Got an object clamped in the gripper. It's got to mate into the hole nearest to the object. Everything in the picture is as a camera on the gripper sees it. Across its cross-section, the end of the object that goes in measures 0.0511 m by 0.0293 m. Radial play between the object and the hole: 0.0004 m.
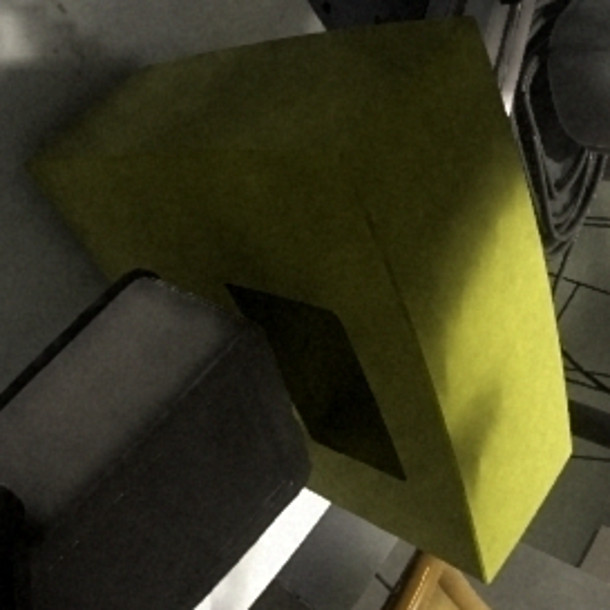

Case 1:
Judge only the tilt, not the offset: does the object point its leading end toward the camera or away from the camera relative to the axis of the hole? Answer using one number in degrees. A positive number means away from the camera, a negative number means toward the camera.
-1
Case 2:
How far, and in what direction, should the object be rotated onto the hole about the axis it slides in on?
12 degrees counterclockwise
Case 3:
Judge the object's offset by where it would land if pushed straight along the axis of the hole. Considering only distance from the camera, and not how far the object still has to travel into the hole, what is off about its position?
It is too close to the camera
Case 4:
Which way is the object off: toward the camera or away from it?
Toward the camera, 9.0 mm.
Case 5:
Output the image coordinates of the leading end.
[240, 367]
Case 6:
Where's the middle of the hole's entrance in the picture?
[322, 386]
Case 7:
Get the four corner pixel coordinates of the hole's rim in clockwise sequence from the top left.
[222, 282], [334, 307], [409, 484], [313, 441]
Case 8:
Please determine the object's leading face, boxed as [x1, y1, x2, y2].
[149, 263, 319, 462]
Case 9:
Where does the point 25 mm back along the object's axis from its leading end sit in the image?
[153, 461]
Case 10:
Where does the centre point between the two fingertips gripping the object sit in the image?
[44, 566]
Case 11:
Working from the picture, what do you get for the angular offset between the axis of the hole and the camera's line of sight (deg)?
66
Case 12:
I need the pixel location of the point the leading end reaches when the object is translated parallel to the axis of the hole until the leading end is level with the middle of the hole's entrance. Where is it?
[279, 324]
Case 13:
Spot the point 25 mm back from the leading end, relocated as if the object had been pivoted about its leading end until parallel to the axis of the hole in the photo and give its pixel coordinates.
[154, 462]
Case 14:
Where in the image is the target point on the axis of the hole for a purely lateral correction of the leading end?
[286, 429]
